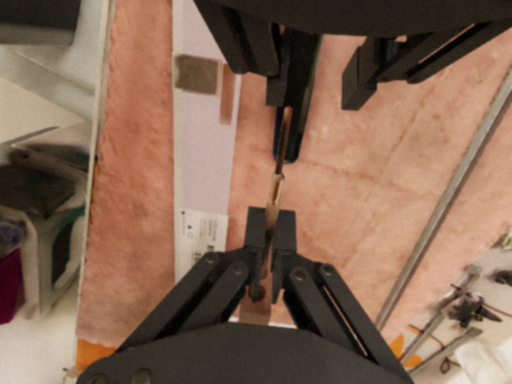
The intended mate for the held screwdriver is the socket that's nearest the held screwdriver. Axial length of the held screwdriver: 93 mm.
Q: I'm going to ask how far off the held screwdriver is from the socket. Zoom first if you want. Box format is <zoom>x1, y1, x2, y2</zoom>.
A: <zoom>210, 220, 310, 320</zoom>
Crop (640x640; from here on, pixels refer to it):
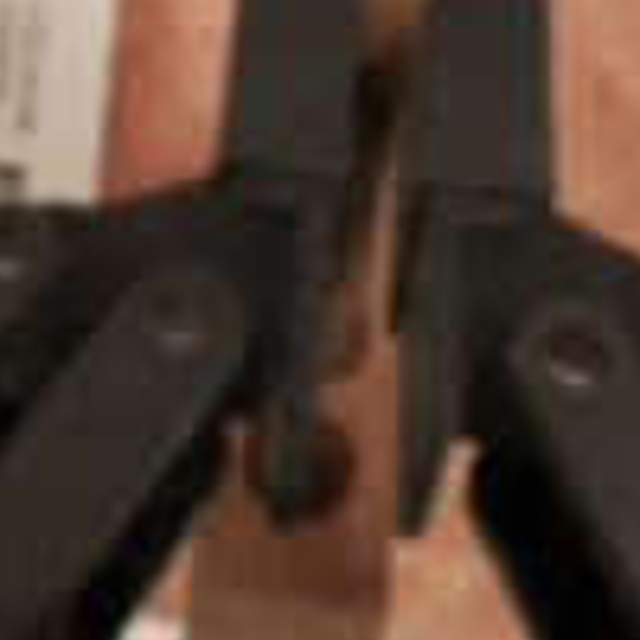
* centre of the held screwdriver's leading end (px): [326, 341]
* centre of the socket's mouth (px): [299, 462]
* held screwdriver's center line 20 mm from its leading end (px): [350, 205]
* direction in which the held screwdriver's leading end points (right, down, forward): [-0.08, 0.72, 0.69]
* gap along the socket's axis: 0.0289 m
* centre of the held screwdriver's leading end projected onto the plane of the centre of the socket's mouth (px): [298, 495]
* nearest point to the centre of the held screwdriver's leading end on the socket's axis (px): [327, 306]

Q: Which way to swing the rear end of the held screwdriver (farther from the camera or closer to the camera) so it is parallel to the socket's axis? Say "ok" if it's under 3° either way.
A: ok

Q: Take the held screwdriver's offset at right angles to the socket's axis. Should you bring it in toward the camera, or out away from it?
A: Out away from it

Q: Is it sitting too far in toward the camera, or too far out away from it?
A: Too far in toward the camera
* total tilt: 0.2°
